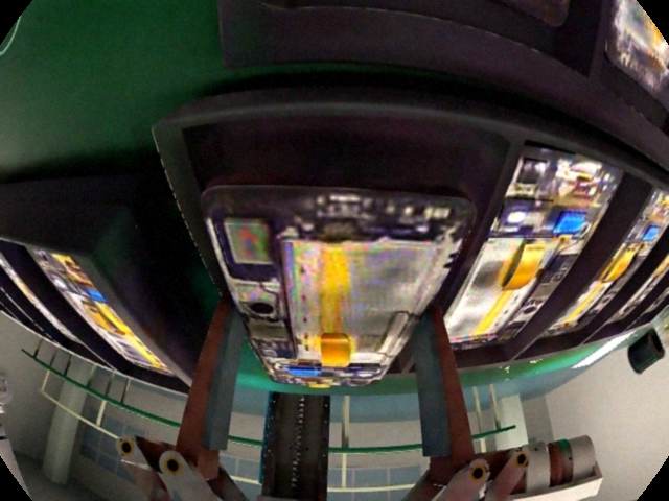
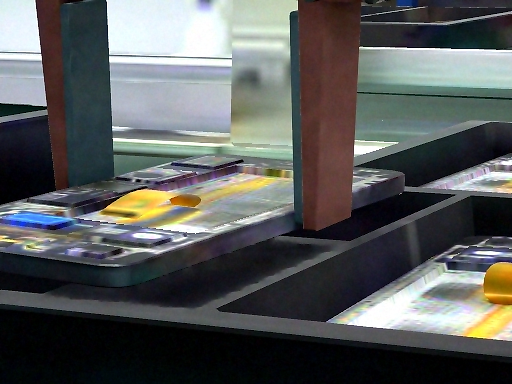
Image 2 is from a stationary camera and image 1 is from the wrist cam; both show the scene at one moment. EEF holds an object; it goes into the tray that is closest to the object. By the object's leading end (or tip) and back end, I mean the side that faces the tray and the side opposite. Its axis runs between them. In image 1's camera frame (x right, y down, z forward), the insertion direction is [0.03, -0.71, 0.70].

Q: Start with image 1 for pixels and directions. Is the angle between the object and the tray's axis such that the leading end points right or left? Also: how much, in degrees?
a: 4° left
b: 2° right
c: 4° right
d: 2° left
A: d
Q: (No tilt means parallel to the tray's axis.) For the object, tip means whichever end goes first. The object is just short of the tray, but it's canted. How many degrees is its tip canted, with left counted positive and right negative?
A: +2°
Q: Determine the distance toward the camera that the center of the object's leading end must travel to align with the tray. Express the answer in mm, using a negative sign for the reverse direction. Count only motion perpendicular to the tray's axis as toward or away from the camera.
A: 7
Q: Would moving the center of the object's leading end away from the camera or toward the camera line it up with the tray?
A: toward
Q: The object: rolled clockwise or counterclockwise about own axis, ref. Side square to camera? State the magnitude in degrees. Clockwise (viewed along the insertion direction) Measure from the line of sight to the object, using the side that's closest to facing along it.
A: 2° clockwise
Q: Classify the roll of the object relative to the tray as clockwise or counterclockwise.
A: clockwise
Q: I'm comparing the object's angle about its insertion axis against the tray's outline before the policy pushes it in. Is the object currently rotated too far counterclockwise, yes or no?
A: No.
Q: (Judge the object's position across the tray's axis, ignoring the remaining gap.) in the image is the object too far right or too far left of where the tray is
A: too far left
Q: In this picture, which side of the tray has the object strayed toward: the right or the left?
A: It has strayed toward the left.
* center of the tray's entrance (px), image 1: (342, 313)
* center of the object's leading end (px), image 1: (329, 329)
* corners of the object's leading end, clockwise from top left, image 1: (201, 174), (476, 189), (376, 378), (272, 375)
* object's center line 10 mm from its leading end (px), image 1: (329, 348)
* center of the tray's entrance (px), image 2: (204, 232)
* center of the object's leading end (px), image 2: (173, 219)
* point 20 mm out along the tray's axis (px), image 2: (202, 164)
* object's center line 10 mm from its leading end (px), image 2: (172, 185)
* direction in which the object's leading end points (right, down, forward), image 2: [0.00, 0.98, 0.18]
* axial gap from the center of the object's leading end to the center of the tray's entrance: 5 mm
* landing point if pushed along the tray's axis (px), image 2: (173, 235)
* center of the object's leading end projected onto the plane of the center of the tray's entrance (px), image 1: (329, 320)
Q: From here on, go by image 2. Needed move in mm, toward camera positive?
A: -3 mm
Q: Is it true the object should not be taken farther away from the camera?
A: No
